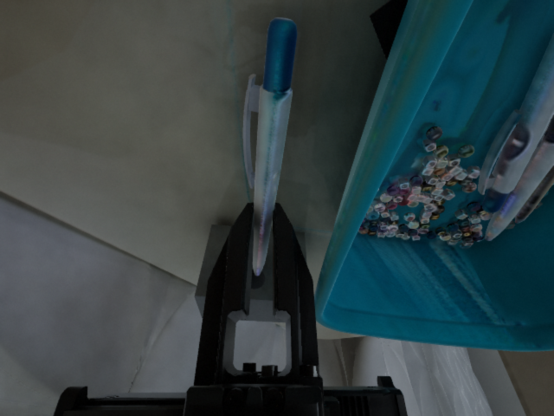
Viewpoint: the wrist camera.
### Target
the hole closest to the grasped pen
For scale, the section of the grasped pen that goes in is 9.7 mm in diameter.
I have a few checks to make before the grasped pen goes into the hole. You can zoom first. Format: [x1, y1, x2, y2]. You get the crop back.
[190, 220, 290, 320]
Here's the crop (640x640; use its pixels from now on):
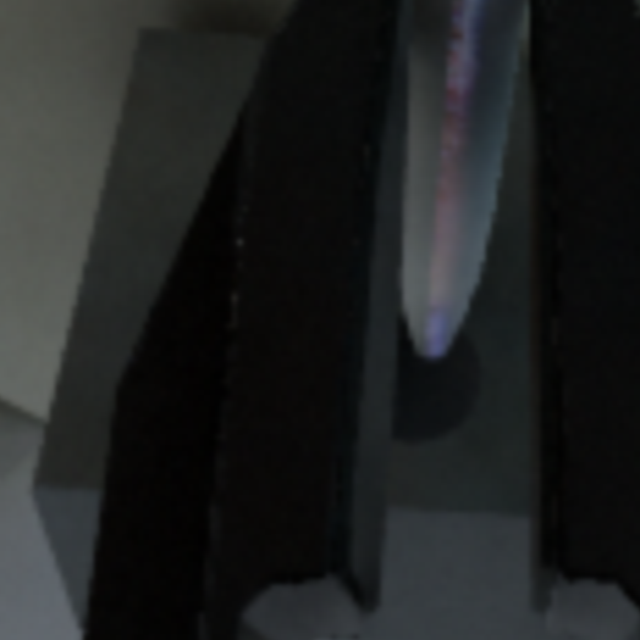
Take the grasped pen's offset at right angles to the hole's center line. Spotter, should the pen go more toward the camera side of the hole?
Yes
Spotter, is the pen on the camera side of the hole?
No
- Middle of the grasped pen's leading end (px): (431, 345)
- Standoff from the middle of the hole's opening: 2.2 mm
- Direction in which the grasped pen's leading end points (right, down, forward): [-0.11, 0.70, 0.71]
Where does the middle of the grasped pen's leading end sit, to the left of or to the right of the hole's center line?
Right
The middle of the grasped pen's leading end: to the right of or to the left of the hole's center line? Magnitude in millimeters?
Right, 1.5 mm
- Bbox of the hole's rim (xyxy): [345, 312, 482, 443]
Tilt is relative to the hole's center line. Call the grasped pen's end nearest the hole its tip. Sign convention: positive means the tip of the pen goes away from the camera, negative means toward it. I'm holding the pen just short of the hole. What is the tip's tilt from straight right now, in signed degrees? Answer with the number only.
-3
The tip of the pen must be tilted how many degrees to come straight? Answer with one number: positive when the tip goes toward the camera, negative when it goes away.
-3°
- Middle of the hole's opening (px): (413, 375)
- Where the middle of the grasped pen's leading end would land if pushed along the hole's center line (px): (430, 354)
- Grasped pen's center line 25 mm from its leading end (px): (444, 215)
